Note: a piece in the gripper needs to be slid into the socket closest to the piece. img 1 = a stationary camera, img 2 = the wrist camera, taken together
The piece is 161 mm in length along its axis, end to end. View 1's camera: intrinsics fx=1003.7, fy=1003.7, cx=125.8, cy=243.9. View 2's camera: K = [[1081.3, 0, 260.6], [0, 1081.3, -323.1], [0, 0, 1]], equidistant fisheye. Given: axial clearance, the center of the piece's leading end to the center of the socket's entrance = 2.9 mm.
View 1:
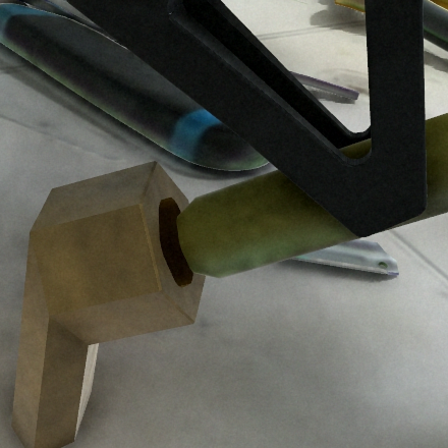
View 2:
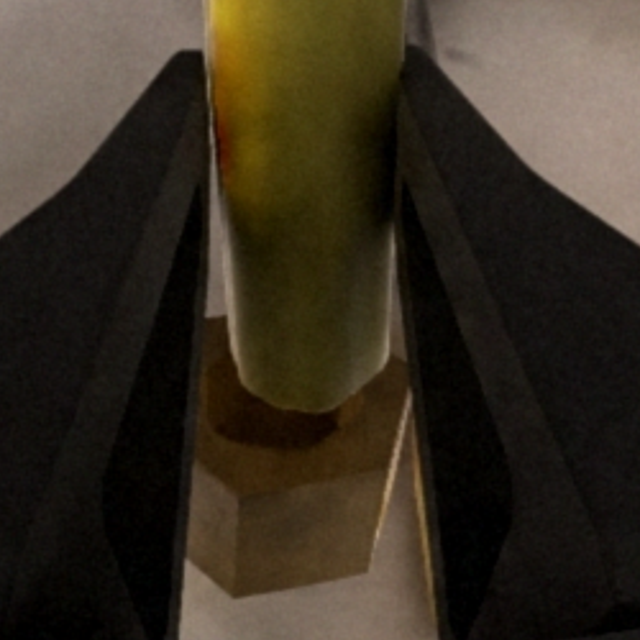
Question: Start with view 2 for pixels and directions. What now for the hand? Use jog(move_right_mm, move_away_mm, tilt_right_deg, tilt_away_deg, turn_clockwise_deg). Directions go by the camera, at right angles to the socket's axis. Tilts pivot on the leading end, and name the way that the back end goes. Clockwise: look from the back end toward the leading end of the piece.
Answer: jog(-3.6, -0.4, 4, 3, 0)
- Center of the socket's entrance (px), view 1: x=176, y=241
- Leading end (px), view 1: x=184, y=244
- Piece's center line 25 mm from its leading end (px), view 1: x=293, y=211
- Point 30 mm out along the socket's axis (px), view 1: x=305, y=210
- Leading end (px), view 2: x=310, y=378
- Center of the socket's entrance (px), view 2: x=280, y=391
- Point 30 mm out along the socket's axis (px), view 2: x=292, y=230
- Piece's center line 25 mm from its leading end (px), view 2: x=309, y=249
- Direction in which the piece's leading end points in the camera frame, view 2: [0.03, 0.97, 0.26]
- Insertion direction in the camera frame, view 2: [-0.04, 0.98, 0.21]
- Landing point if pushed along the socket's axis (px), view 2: x=308, y=391
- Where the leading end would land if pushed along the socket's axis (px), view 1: x=172, y=247

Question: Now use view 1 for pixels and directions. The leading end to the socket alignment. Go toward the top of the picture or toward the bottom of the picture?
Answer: Up

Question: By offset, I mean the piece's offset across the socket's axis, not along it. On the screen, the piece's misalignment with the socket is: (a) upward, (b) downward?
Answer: (b) downward
